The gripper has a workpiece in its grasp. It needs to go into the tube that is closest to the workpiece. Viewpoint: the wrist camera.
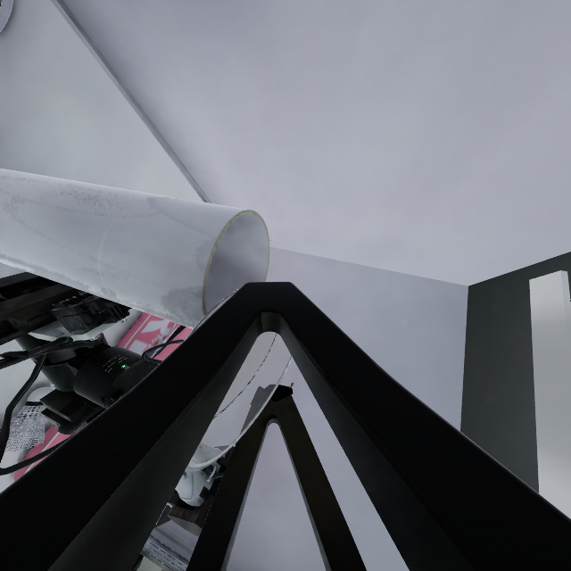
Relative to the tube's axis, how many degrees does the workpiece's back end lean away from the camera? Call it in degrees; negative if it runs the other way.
-11

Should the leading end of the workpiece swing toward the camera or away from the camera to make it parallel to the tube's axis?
toward

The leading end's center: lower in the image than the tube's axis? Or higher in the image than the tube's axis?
lower

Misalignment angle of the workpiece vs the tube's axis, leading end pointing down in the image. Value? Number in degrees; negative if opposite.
-11

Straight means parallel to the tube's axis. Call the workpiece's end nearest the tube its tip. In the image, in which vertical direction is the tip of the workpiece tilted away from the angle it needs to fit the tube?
Up

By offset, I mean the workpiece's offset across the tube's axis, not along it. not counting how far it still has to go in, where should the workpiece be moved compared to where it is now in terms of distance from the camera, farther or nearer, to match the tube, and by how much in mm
farther, 11.6 mm

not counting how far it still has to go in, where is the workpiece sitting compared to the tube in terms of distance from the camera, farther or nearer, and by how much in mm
nearer, 11.6 mm

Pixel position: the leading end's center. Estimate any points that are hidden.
[239, 351]

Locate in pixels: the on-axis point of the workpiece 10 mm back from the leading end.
[258, 364]

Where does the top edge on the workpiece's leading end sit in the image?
[272, 285]

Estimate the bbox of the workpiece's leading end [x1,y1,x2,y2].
[159, 281, 281, 431]

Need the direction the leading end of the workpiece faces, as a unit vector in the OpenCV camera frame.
[-0.83, -0.36, 0.42]

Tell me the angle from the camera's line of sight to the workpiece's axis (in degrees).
63 degrees

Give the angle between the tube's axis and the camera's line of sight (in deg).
65 degrees

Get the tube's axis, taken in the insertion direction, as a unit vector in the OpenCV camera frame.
[-0.95, -0.24, 0.22]

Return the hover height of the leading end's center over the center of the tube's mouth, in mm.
13.3 mm

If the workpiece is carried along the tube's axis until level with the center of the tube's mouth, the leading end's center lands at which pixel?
[211, 341]

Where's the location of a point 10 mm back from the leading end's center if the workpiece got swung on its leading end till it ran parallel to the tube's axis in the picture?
[261, 359]

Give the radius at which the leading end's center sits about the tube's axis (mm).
35.2 mm
